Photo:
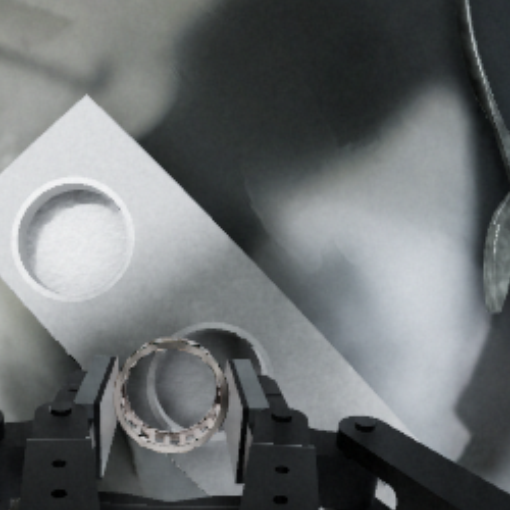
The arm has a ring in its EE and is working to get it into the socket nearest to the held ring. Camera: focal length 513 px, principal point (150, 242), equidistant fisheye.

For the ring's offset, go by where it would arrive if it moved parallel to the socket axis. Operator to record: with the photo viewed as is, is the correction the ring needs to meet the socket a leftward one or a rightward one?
Rightward
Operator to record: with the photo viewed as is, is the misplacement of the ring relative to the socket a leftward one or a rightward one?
Leftward
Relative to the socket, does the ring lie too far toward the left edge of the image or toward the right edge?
It lies too far toward the left edge.
